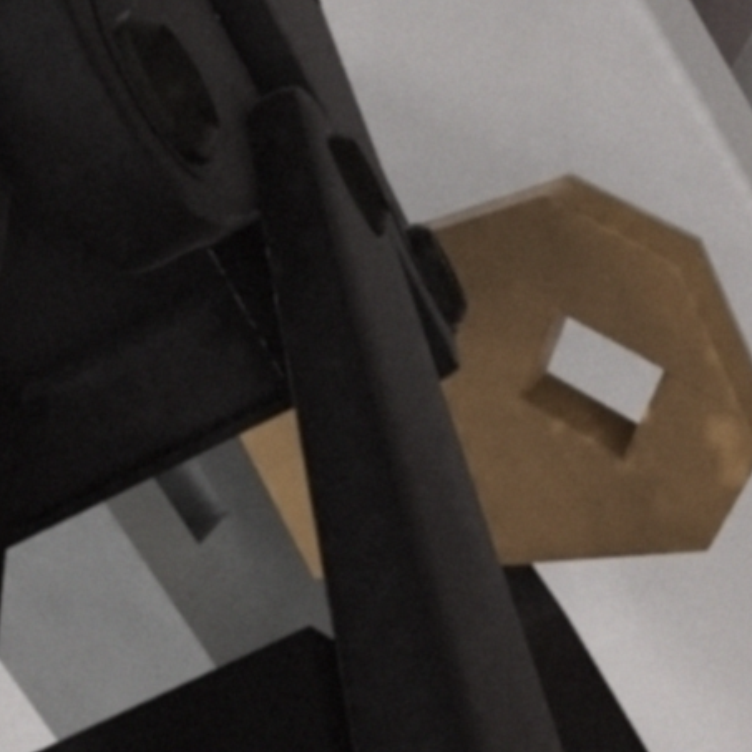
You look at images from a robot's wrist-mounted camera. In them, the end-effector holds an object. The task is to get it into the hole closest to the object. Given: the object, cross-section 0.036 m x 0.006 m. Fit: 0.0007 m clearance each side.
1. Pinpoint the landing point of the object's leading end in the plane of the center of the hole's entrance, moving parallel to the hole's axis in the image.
[147, 477]

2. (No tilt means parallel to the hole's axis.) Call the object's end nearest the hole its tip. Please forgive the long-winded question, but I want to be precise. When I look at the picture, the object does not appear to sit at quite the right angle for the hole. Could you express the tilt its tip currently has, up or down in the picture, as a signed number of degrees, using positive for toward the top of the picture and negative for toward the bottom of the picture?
+6°

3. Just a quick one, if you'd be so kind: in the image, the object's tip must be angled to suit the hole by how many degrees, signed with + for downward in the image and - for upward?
+6°

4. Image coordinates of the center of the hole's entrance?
[137, 414]

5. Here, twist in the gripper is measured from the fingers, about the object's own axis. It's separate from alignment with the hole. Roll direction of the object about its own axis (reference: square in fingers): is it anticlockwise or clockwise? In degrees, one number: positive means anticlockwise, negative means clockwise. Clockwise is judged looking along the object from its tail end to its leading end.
-2

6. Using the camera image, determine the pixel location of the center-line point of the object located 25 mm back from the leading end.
[416, 406]

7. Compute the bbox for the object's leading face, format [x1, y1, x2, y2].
[173, 292, 342, 579]

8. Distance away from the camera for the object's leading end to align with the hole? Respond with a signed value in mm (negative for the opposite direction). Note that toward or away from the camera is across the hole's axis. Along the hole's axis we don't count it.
2.1

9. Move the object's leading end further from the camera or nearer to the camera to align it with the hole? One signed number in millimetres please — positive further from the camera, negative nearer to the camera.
2.1

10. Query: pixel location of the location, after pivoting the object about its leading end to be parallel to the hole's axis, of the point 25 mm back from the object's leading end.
[422, 378]

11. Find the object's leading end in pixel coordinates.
[261, 436]

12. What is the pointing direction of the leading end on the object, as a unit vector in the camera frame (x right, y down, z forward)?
[-0.71, 0.23, 0.66]

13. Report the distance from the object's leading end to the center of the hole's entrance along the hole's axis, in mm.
21.3 mm

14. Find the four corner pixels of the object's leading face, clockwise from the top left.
[173, 314], [208, 292], [342, 550], [313, 579]

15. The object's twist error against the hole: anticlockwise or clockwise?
The twist error is clockwise.

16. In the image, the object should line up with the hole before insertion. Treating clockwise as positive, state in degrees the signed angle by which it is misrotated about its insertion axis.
+3°

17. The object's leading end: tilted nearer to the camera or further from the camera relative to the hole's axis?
further
